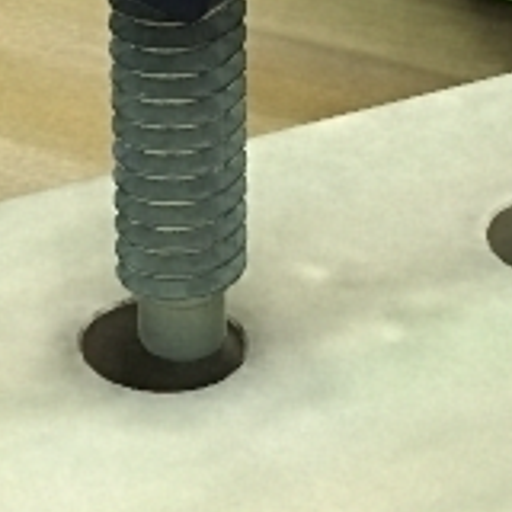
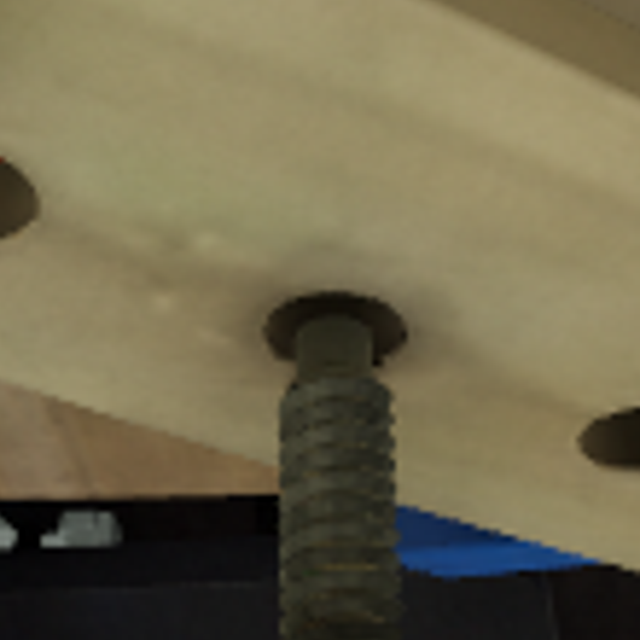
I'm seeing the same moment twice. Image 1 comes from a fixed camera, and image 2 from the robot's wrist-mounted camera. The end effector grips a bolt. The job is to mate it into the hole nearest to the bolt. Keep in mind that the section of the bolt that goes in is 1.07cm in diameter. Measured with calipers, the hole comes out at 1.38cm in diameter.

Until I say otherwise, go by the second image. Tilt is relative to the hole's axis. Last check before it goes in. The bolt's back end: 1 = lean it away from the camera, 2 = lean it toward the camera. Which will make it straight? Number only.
2
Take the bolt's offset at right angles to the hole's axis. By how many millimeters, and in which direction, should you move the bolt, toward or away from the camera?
2 mm away from the camera
